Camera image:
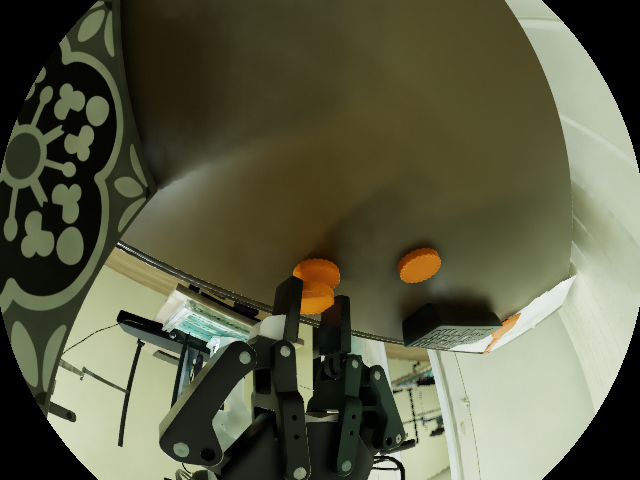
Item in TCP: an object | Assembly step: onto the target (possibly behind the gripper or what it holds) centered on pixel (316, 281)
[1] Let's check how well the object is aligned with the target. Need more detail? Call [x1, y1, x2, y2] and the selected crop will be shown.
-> [240, 220, 350, 330]
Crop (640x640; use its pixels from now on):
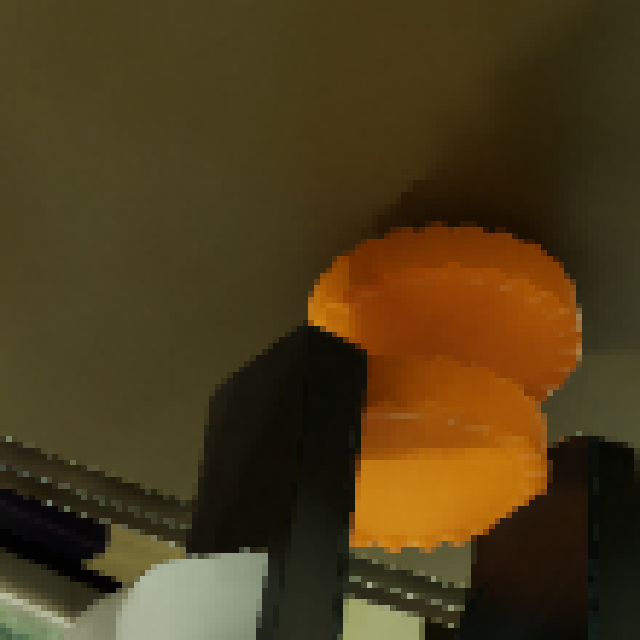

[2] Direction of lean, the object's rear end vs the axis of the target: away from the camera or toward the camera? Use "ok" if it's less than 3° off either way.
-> ok

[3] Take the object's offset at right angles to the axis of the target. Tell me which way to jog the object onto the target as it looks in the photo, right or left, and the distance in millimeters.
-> Right, 5 millimeters

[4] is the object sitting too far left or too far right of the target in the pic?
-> too far left

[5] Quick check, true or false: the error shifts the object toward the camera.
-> True

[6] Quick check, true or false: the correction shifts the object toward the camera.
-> False
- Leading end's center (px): [399, 432]
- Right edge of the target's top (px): [583, 352]
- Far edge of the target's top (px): [445, 430]
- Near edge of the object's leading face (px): [395, 349]
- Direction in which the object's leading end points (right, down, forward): [-0.03, -0.70, 0.71]
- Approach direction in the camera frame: [-0.04, -0.69, 0.73]
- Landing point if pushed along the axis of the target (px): [399, 346]
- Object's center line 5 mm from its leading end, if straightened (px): [399, 471]
